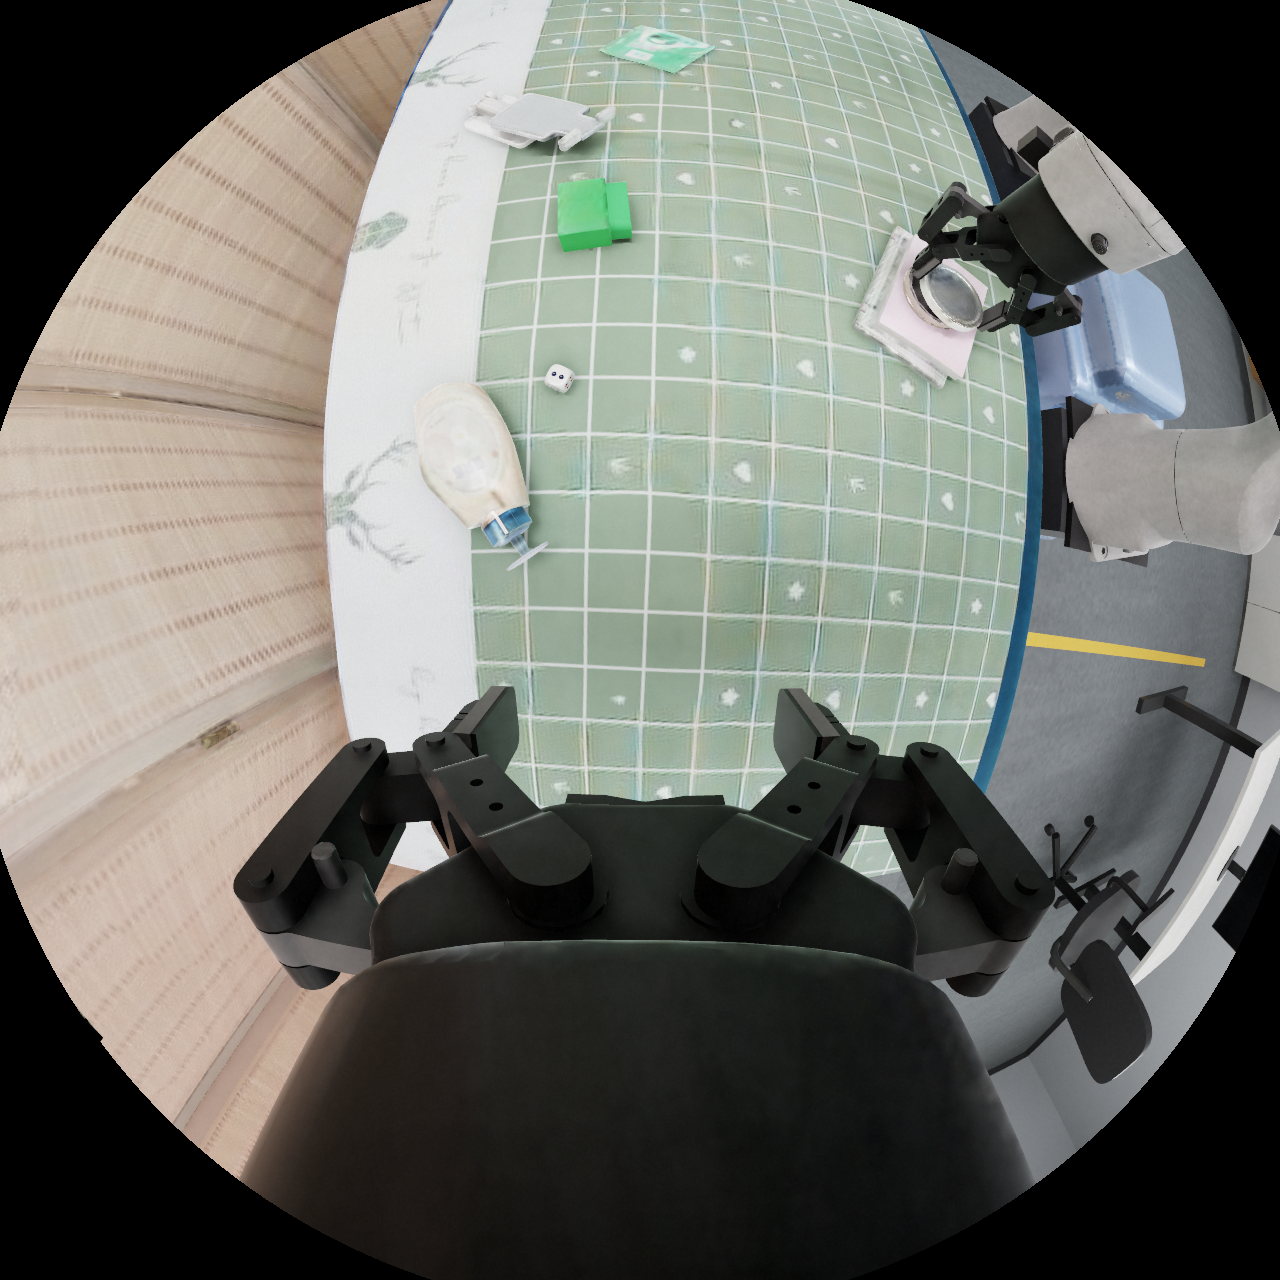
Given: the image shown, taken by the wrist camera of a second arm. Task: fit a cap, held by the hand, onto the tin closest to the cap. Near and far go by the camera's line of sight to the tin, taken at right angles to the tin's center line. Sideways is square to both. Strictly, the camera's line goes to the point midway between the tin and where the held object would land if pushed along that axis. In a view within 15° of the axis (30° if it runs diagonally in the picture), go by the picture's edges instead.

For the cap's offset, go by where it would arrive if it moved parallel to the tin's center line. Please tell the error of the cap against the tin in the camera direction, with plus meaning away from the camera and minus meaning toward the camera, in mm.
+3.6 mm
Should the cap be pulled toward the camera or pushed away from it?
pulled
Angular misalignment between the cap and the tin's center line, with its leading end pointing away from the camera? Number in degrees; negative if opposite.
-6
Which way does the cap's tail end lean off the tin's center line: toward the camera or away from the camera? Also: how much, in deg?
away, 6°
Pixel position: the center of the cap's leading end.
(949, 298)
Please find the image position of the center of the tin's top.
(939, 293)
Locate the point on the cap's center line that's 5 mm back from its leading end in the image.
(953, 296)
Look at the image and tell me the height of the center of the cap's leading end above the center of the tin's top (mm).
4.3 mm
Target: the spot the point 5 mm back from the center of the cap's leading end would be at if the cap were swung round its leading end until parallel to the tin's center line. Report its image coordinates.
(953, 296)
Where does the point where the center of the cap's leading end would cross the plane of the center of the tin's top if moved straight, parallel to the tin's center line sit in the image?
(947, 300)
